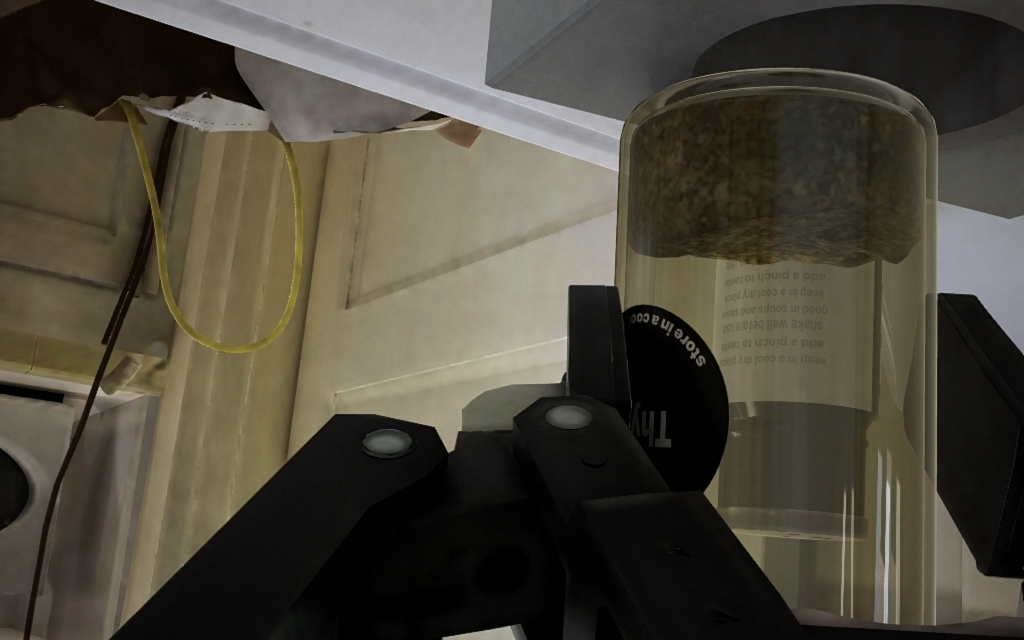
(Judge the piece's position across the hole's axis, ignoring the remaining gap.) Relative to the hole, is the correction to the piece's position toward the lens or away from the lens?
Toward the lens

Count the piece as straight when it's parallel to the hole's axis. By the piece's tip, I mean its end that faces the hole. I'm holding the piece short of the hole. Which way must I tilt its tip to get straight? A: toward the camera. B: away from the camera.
B

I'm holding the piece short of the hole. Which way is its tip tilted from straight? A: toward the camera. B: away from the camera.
A

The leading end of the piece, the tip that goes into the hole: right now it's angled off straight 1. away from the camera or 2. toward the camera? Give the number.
2

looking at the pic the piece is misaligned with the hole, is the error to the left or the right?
to the left

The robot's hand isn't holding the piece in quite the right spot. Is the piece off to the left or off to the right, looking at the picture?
It's off to the left.

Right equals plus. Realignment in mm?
11.7 mm
